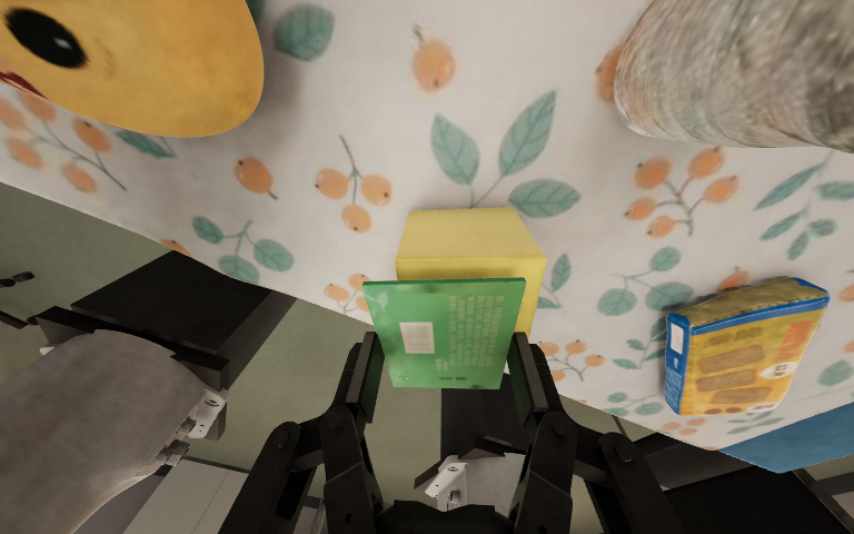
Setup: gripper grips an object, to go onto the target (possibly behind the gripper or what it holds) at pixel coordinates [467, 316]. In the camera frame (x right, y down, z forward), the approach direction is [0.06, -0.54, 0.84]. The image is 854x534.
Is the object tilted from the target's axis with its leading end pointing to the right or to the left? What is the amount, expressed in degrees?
right, 0.5 degrees
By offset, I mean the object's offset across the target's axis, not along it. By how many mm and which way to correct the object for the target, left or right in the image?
13.3 mm right
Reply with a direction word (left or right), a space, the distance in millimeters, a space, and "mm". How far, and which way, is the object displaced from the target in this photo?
left 13.3 mm
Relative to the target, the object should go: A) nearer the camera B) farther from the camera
A
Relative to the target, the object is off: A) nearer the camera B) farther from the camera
B
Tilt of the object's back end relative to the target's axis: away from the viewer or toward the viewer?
away
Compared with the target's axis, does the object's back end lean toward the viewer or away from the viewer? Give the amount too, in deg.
away, 7.1 degrees
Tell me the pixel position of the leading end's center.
[443, 342]
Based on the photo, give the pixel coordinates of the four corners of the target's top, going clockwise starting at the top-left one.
[393, 261], [549, 258], [524, 359], [408, 357]
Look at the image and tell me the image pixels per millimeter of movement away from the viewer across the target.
1.4
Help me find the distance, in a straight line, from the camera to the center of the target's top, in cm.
13.8 cm
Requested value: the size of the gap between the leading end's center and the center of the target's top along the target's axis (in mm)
8.0 mm
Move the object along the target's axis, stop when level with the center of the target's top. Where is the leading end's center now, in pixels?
[443, 331]
